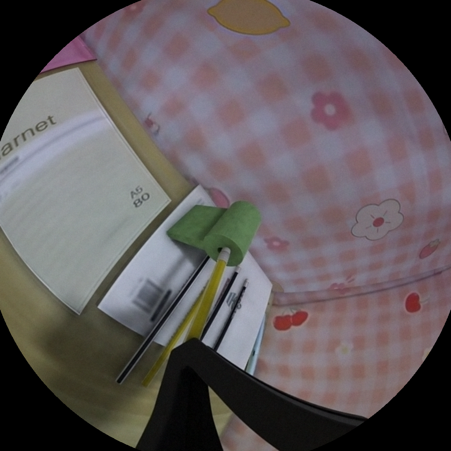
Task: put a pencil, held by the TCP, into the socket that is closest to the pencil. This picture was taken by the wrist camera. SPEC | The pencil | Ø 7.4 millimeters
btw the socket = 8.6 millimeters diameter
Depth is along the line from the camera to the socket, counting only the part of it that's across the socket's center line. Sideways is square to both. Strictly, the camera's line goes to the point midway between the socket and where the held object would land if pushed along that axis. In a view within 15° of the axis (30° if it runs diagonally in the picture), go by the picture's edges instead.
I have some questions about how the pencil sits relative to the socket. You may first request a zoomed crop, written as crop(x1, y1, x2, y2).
crop(170, 200, 270, 300)
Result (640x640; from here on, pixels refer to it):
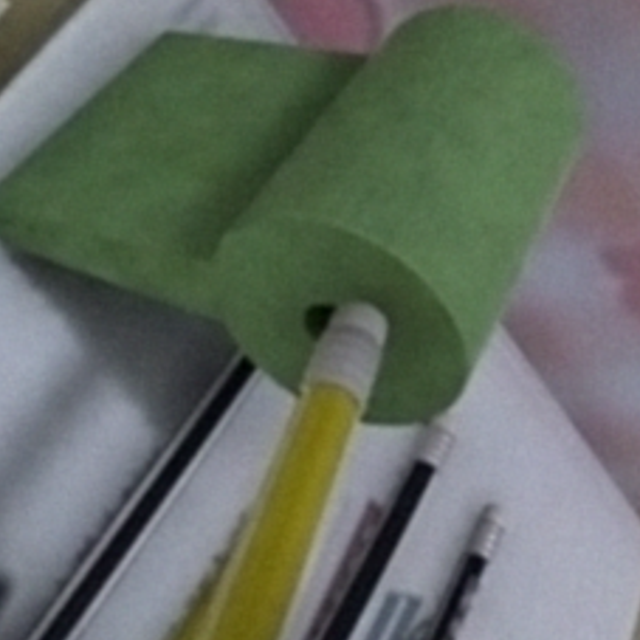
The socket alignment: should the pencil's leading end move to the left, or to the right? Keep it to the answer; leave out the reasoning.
left
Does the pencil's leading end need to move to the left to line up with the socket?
yes
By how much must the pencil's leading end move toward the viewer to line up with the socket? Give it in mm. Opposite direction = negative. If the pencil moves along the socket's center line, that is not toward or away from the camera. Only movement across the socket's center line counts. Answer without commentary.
-5.8
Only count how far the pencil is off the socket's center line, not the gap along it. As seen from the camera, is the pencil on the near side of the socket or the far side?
near
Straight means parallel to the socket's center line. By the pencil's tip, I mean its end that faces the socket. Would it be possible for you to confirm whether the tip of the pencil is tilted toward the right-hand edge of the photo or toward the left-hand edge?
It is tilted toward the left-hand edge.
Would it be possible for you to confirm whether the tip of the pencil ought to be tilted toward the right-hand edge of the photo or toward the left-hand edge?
It ought to be tilted toward the right-hand edge.
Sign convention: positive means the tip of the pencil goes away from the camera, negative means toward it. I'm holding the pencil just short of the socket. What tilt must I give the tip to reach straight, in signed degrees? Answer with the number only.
-11
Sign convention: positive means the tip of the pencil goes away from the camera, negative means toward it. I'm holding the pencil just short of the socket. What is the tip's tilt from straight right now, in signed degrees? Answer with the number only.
11
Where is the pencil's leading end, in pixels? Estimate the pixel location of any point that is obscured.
(361, 320)
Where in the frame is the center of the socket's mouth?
(334, 329)
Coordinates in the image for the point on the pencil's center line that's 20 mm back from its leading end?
(316, 438)
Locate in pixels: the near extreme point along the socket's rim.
(345, 311)
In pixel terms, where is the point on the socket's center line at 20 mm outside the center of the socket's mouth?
(258, 448)
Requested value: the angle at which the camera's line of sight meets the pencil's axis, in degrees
41
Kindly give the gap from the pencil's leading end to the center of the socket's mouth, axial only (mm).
1.2
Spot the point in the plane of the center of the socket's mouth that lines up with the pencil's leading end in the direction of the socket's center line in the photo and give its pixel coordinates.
(365, 314)
